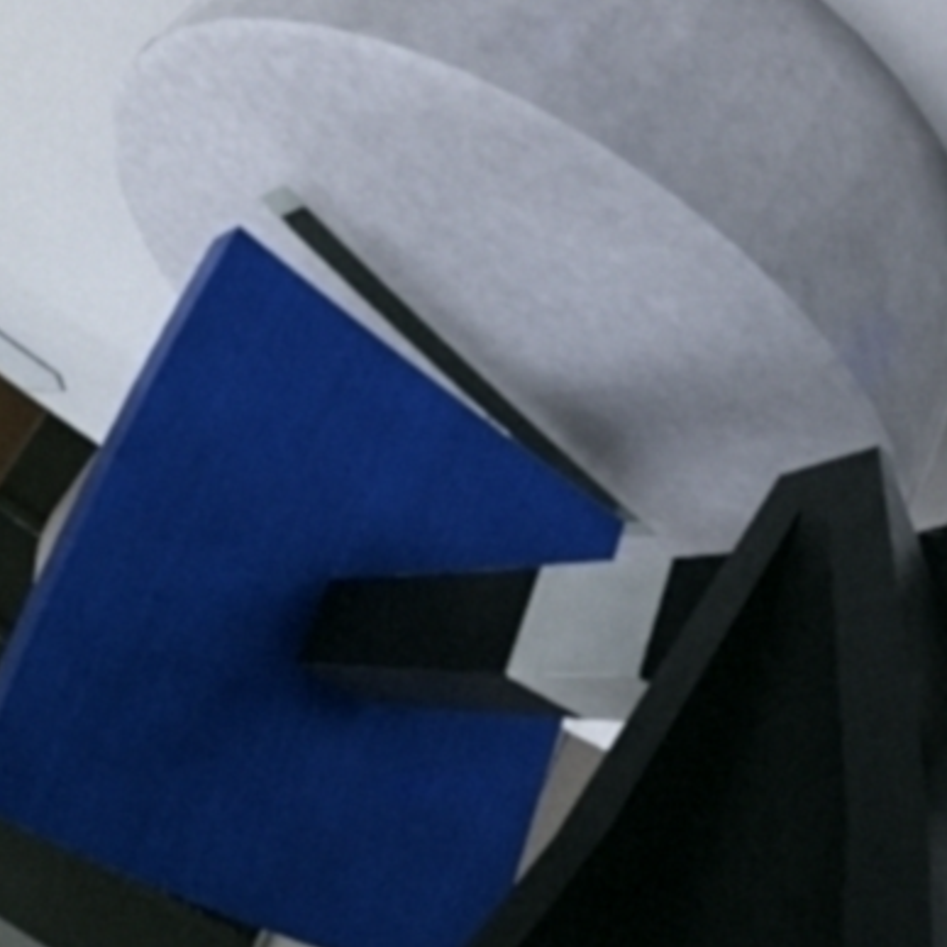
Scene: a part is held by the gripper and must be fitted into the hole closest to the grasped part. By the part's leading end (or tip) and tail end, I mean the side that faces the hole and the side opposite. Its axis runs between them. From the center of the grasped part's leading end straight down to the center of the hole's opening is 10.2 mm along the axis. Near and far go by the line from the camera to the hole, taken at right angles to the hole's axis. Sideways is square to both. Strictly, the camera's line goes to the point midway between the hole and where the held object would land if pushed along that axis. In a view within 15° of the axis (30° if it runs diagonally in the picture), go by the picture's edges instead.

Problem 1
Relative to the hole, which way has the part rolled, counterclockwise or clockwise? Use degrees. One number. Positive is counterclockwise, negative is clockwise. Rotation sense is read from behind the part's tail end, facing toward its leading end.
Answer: -1
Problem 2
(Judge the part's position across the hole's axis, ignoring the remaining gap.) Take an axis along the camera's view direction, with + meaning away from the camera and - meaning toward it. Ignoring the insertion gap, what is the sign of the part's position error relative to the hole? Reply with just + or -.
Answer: -
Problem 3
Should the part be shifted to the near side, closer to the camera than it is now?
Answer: No
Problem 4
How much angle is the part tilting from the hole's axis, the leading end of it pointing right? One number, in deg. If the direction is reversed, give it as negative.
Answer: -7
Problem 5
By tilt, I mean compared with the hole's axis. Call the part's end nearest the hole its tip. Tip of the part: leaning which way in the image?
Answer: Left
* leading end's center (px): (434, 393)
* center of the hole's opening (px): (468, 381)
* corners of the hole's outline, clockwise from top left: (278, 216), (304, 205), (642, 522), (608, 522)
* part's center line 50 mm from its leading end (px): (301, 726)
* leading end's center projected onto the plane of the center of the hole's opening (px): (468, 338)
